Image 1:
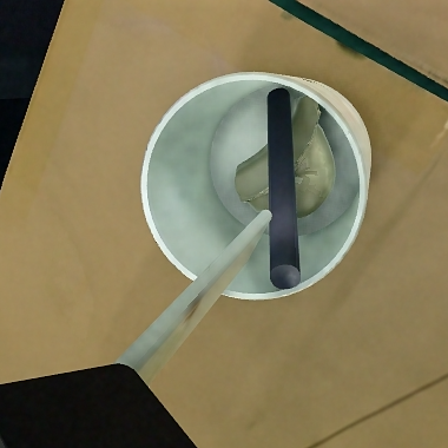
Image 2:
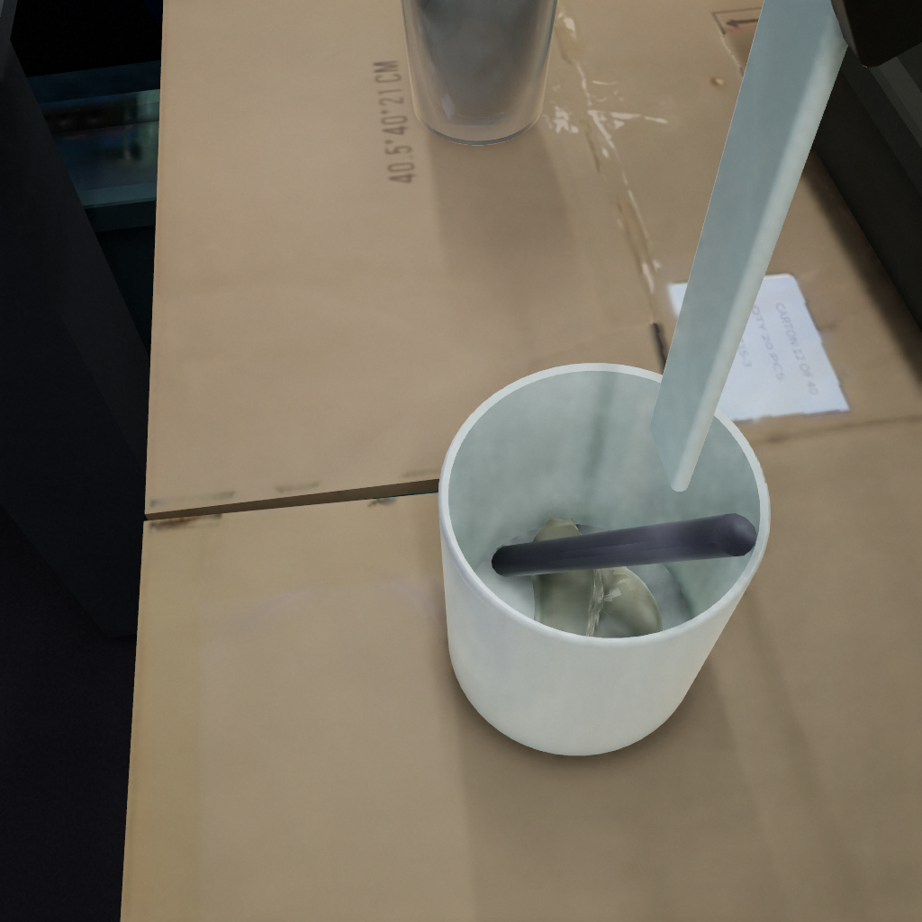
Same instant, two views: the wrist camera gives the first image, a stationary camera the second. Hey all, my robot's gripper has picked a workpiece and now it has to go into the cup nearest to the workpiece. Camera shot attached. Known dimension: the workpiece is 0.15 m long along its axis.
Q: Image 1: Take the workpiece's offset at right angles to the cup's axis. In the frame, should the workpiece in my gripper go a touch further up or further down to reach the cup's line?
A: up
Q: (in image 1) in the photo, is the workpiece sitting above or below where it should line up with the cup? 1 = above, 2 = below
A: 2
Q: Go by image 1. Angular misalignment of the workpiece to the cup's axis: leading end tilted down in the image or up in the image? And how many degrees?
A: 0°
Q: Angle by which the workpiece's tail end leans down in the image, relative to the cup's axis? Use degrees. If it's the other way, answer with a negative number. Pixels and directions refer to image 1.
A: 0
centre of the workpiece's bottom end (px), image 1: (254, 237)
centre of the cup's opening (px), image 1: (246, 193)
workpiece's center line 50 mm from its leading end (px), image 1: (208, 289)
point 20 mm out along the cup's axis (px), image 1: (232, 204)
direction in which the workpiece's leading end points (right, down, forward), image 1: [0.31, -0.33, 0.89]
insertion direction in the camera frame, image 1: [0.30, -0.32, 0.90]
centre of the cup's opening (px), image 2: (602, 490)
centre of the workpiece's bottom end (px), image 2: (667, 456)
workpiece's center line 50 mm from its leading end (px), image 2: (712, 309)
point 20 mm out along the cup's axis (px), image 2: (612, 445)
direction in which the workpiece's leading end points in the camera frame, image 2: [0.02, 0.54, 0.84]
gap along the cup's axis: 21.2 mm
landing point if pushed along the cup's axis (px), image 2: (653, 503)
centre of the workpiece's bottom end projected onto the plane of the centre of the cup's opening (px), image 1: (266, 222)
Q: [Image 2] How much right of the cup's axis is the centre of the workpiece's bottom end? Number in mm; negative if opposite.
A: +12.8
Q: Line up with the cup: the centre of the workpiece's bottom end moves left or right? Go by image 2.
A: left
